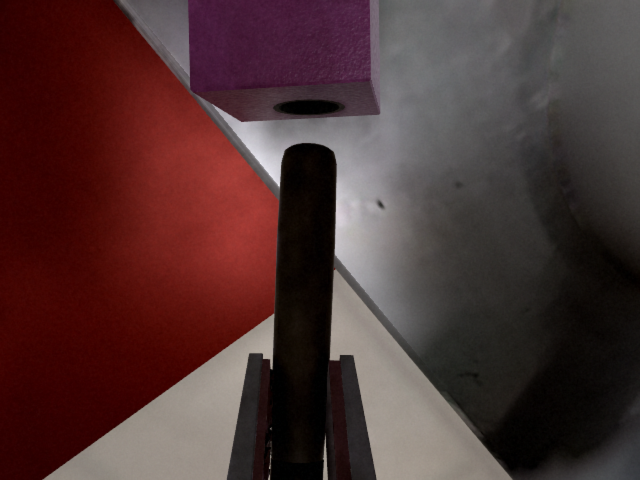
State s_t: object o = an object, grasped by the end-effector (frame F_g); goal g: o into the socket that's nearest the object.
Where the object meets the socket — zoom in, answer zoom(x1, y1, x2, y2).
zoom(200, 30, 510, 340)
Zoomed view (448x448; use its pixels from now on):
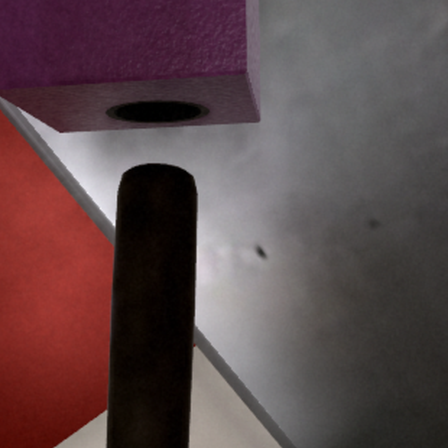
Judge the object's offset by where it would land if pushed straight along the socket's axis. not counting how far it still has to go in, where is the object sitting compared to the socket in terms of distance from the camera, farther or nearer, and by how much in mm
farther, 3.3 mm
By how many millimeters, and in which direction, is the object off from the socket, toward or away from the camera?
3.3 mm away from the camera
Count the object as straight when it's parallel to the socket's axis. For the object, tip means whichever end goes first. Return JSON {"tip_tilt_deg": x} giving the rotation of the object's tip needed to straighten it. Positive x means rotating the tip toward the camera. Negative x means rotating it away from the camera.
{"tip_tilt_deg": 11}
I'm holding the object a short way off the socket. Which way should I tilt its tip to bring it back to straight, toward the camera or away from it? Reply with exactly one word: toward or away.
toward
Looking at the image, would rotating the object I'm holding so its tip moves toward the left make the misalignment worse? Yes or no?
No
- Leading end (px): (158, 173)
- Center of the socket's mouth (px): (157, 112)
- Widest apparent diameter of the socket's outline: 88 px
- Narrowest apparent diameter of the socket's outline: 19 px
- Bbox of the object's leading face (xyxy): [121, 160, 195, 185]
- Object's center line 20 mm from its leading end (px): (154, 271)
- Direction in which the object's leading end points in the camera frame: [0.03, -0.98, 0.17]
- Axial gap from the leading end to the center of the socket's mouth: 11.4 mm
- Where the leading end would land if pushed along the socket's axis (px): (157, 116)
